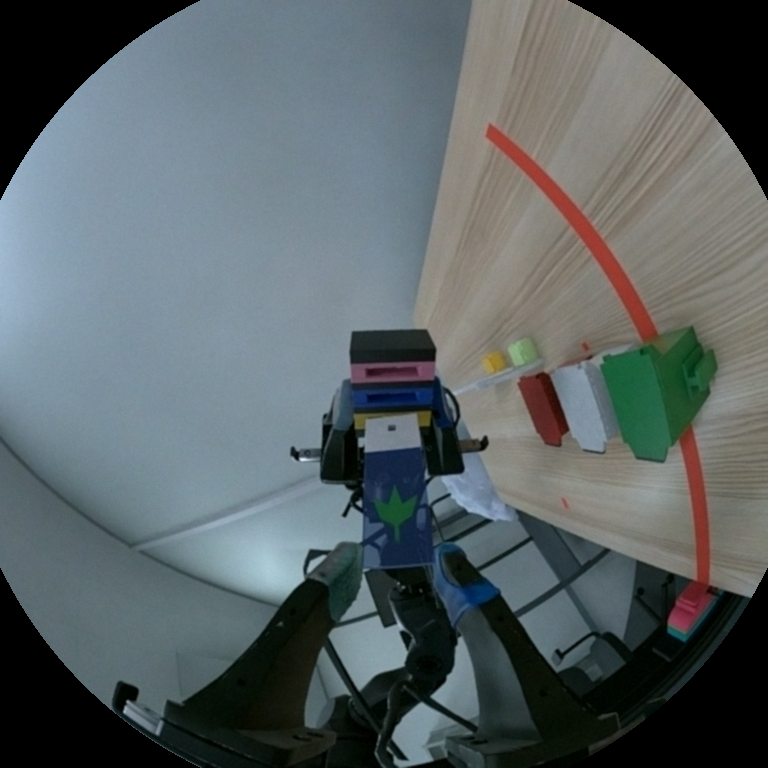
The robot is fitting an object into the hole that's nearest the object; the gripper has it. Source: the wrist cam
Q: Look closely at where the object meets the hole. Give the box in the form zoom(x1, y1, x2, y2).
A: zoom(260, 330, 550, 620)
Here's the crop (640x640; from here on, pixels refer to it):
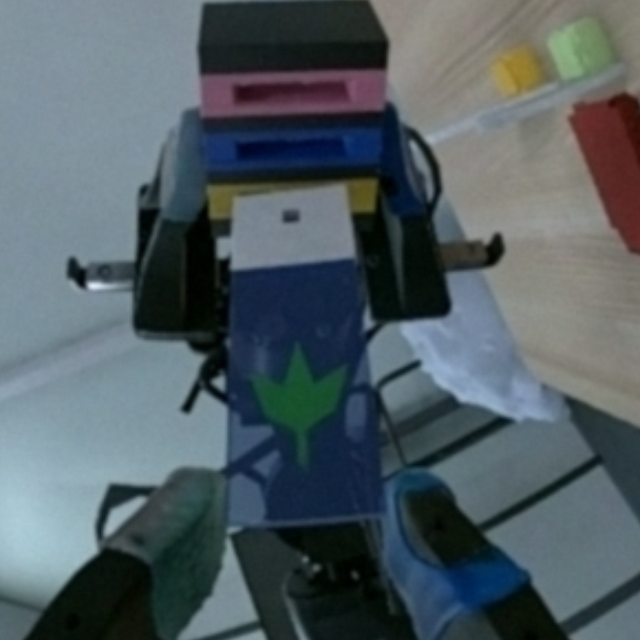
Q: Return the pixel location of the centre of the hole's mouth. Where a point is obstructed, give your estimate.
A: (294, 149)
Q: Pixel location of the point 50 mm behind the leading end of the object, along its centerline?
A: (300, 387)
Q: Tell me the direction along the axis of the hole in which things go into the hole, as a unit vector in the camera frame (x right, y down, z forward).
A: [-0.05, -0.53, 0.85]
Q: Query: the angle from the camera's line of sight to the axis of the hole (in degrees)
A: 35°
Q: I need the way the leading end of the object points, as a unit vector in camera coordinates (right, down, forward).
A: [-0.02, -0.61, 0.79]
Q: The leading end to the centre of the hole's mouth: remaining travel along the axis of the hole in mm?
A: 14.5 mm
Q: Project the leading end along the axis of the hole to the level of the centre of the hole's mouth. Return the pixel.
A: (286, 158)
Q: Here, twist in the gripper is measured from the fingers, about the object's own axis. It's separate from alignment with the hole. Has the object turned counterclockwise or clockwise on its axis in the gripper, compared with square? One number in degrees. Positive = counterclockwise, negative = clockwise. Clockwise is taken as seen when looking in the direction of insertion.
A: 6
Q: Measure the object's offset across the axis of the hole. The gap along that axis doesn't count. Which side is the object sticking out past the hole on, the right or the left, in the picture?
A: left
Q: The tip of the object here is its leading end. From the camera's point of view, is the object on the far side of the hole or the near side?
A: The far side
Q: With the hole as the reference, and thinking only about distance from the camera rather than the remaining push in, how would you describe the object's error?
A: Further from the camera than the target
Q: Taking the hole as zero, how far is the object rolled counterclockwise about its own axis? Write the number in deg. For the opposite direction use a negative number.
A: 8
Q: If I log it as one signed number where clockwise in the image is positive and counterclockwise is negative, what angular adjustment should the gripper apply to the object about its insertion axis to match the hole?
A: 8°
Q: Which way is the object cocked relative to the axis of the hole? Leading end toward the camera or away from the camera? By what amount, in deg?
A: toward, 5°
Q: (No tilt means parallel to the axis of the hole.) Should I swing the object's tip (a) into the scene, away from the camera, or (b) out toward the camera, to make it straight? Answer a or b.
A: a
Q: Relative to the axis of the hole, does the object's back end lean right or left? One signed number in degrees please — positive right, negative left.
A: -2
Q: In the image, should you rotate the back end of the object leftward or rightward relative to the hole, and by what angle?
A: Rightward, 2°
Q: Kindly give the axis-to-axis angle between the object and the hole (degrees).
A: 6°
